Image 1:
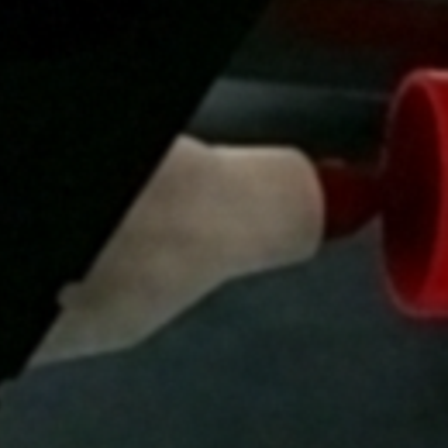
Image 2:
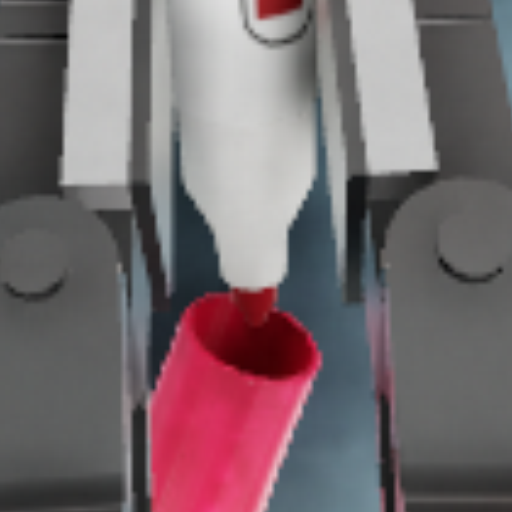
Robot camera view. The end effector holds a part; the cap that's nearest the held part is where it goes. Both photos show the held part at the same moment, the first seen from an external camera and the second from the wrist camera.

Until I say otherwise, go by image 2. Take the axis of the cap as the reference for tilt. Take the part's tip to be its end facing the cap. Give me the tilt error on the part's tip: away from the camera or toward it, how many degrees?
Away from the camera, 6°

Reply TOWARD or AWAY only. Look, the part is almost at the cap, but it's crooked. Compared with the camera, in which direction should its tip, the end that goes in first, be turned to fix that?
TOWARD

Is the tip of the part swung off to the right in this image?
Yes.

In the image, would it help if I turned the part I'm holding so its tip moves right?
No
